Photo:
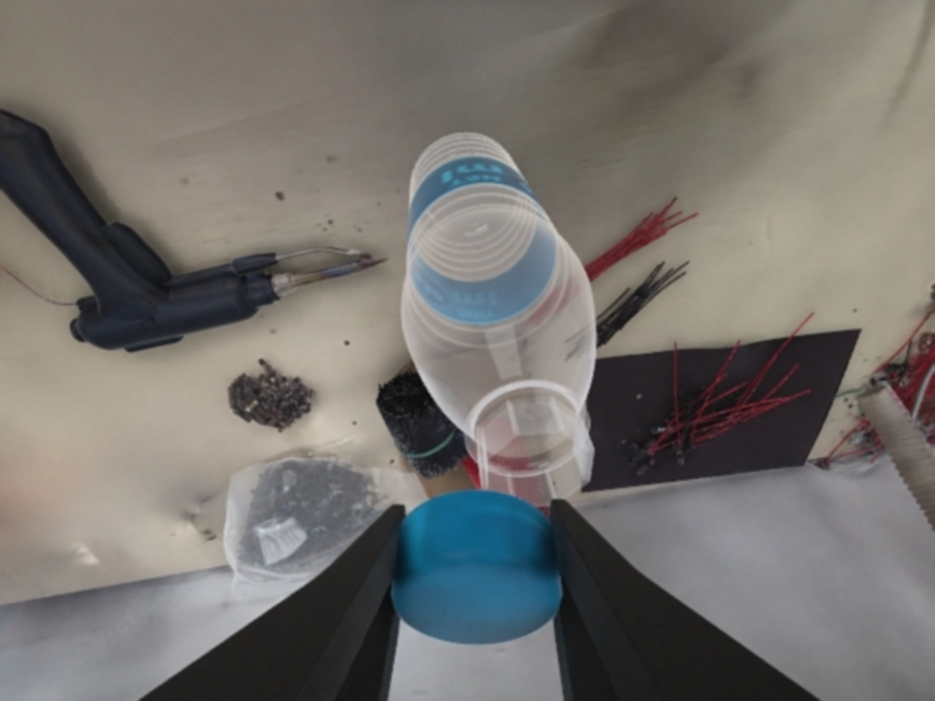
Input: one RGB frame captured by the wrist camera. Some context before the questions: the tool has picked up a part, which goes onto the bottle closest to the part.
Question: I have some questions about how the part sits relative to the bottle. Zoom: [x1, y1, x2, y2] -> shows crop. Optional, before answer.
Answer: [240, 240, 680, 680]
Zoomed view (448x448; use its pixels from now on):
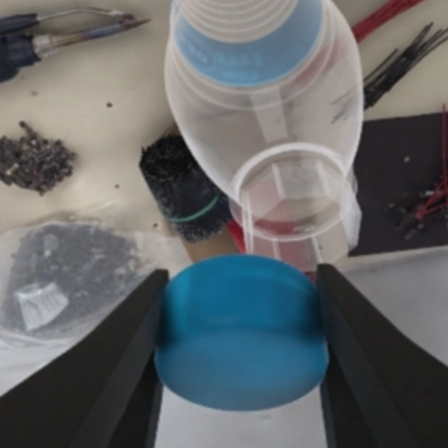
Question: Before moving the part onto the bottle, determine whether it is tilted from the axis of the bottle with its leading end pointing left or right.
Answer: right
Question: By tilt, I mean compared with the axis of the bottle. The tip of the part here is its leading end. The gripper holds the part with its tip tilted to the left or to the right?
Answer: The tip is tilted to the right.
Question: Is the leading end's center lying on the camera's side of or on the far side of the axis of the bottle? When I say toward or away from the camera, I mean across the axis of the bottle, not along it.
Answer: far side
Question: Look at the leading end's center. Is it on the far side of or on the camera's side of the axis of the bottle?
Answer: far side
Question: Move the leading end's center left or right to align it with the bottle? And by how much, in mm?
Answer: 15.7 mm right
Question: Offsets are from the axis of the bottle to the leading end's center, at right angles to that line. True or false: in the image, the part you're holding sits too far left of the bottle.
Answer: True
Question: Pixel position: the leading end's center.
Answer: [240, 305]
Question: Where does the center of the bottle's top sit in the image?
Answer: [302, 235]
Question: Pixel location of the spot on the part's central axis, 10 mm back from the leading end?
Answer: [241, 351]
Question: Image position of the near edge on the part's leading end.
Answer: [227, 253]
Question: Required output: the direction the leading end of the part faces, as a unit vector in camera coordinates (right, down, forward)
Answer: [0.01, -0.58, 0.82]
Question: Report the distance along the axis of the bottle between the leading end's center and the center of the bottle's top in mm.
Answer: 12.7 mm
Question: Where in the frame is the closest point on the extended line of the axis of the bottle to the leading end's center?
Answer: [315, 282]
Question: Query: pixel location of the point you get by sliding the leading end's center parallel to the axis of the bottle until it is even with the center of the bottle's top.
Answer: [235, 256]
